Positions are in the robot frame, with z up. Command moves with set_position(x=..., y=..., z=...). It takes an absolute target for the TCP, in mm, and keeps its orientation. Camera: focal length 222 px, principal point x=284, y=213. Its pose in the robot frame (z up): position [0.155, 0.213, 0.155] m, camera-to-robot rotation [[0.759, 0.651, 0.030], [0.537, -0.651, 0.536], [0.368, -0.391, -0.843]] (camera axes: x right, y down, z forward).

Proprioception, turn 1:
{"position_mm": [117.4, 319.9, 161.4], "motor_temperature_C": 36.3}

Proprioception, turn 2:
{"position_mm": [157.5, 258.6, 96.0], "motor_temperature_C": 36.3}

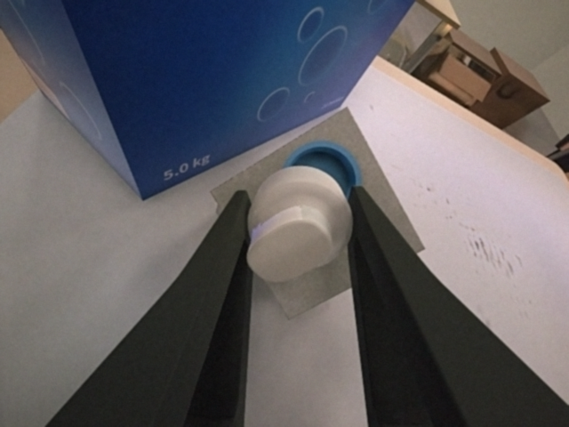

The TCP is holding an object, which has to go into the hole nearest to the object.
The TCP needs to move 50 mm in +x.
set_position(x=207.5, y=258.6, z=96.0)
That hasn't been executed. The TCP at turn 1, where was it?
[117.4, 319.9, 161.4]
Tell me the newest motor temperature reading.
36.3 C
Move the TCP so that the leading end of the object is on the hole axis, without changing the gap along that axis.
set_position(x=158.6, y=270.6, z=105.9)
